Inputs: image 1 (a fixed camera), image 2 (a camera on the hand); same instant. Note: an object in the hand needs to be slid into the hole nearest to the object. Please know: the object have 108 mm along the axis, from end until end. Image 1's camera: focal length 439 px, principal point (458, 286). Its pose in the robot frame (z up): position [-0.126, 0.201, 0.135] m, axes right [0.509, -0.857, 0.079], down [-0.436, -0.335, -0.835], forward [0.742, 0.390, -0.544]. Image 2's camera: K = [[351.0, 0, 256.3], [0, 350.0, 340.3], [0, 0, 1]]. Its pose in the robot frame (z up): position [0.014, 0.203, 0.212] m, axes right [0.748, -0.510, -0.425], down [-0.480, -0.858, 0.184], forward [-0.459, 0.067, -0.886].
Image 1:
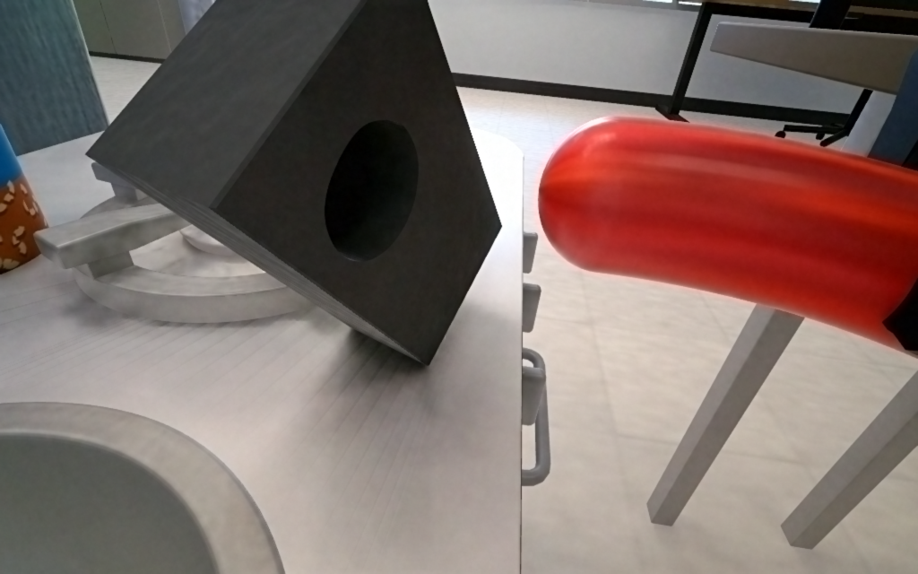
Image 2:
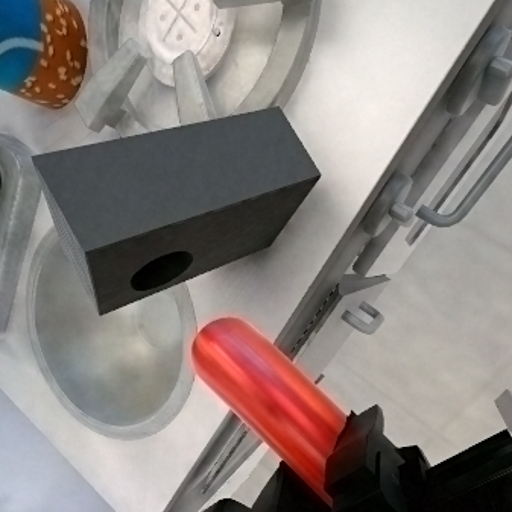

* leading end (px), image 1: (543, 171)
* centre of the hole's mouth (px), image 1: (377, 193)
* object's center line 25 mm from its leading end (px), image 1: (687, 220)
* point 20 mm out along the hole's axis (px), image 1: (465, 222)
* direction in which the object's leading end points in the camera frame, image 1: [-0.92, -0.36, 0.14]
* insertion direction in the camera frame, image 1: [-0.85, -0.34, 0.40]
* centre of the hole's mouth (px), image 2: (162, 271)
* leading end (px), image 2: (202, 328)
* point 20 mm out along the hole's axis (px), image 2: (187, 316)
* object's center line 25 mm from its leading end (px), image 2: (253, 379)
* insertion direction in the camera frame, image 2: [-0.50, -0.86, 0.06]
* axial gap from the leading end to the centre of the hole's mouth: 29 mm
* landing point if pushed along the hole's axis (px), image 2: (161, 257)
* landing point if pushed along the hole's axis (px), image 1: (406, 137)
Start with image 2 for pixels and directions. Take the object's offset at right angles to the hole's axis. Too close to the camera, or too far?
Too close.
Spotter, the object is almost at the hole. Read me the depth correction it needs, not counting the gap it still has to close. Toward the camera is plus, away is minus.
-13 mm
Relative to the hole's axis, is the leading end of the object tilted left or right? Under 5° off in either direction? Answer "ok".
left
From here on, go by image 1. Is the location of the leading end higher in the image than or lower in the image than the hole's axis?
higher
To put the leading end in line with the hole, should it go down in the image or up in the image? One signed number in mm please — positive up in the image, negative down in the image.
-12
